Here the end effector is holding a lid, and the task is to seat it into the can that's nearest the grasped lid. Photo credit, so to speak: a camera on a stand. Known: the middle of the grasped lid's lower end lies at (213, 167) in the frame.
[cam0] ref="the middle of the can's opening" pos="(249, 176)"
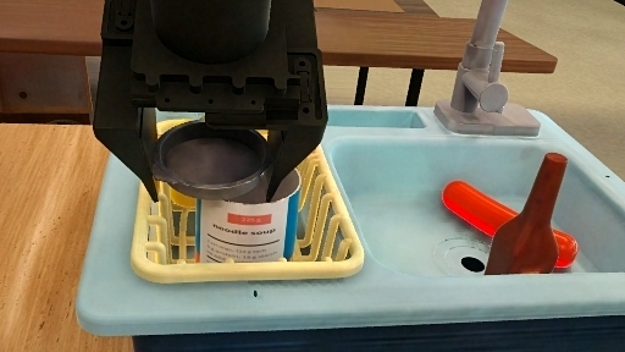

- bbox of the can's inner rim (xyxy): [198, 152, 299, 204]
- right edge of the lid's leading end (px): (264, 169)
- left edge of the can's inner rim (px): (198, 174)
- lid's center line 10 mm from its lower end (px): (213, 153)
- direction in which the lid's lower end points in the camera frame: [-0.11, 0.78, 0.61]
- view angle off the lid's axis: 52 deg
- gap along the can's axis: 6.2 mm
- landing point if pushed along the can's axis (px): (212, 176)
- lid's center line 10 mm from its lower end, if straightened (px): (213, 151)
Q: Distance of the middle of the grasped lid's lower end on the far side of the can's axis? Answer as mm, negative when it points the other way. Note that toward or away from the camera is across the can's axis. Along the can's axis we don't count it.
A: -1.8
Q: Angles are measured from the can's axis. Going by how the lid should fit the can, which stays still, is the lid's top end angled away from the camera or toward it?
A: The top end is angled 8 degrees toward the camera.
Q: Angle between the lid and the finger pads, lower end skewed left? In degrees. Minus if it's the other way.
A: 0
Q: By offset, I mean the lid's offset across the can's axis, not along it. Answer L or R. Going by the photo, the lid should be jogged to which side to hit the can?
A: R
